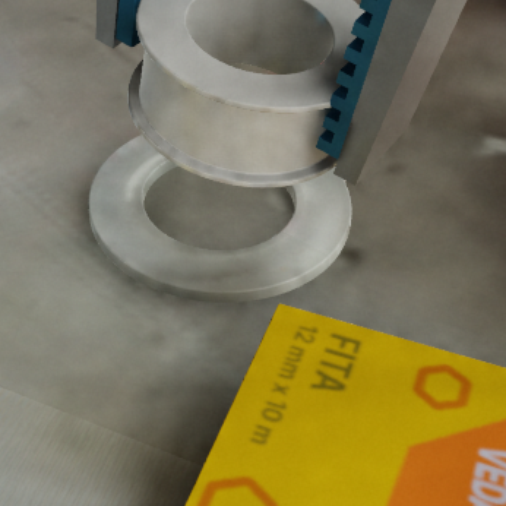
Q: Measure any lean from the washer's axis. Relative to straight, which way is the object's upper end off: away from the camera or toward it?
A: Its upper end is off toward the camera.

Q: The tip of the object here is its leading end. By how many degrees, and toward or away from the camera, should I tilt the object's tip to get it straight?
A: 5 degrees, toward the camera.

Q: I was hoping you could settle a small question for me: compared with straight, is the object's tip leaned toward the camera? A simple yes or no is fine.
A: No

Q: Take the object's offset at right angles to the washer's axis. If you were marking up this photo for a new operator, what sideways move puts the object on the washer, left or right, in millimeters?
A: Left, 4 mm

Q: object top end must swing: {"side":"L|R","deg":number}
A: {"side":"L","deg":9}

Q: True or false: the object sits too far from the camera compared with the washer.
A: False

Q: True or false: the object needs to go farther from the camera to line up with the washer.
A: True

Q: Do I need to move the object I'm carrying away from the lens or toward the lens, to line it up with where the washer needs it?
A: I need to move it away from the lens.
